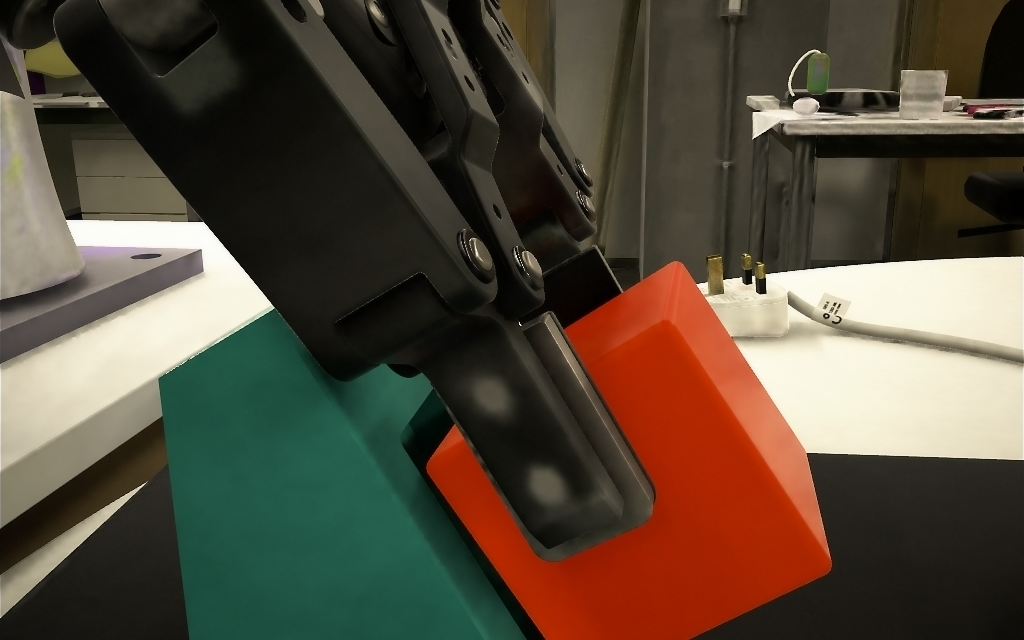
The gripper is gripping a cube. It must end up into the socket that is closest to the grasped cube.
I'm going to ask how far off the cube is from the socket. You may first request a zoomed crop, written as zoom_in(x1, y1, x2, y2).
zoom_in(240, 90, 790, 640)
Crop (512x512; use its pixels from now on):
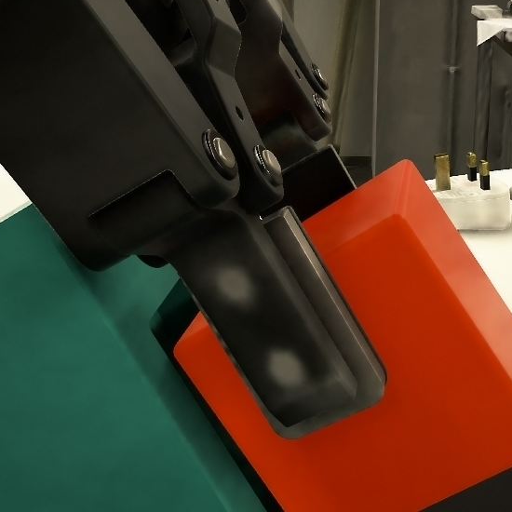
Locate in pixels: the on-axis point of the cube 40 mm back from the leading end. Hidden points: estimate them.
[430, 309]
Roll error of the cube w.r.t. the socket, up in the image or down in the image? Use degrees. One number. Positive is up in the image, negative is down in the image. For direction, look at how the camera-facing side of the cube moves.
1.8
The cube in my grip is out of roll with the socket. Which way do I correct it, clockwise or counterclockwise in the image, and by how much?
Counterclockwise, by 1.8°.
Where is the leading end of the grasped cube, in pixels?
[267, 399]
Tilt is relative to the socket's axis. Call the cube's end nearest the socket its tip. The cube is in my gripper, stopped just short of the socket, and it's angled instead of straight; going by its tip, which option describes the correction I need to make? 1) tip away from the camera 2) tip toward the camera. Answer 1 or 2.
2
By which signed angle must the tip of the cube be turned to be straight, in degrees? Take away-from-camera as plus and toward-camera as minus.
-2.3°
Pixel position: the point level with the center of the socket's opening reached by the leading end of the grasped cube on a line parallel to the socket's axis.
[259, 403]
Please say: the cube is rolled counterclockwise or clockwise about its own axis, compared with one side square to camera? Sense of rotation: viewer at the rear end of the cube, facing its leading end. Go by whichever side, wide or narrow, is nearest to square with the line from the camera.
Counterclockwise
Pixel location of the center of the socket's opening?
[243, 376]
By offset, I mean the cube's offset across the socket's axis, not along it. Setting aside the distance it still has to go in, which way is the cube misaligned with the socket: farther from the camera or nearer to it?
Farther
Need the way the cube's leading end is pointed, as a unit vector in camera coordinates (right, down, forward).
[-0.80, 0.51, 0.31]
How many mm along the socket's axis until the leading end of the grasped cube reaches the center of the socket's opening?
2.2 mm
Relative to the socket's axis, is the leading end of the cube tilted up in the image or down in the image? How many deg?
Down, 3.4 deg
